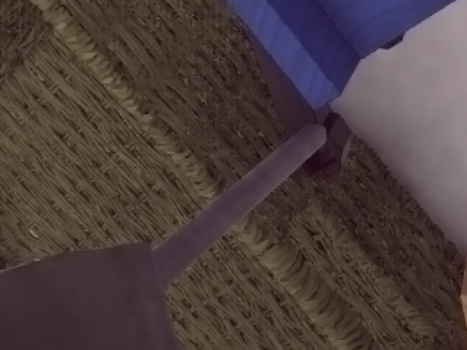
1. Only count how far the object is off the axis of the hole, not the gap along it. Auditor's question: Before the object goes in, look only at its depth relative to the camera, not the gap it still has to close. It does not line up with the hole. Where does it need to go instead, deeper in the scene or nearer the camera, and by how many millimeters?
Deeper in the scene, 9.0 mm

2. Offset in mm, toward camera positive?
9.0 mm

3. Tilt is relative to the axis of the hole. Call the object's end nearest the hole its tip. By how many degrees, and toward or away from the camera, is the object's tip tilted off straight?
5 degrees, away from the camera.

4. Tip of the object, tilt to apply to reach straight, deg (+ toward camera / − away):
5°

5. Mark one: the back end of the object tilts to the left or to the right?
left

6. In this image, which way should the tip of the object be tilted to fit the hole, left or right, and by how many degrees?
Left, 8 degrees

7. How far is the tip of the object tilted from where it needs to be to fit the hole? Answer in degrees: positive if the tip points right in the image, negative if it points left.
+8°
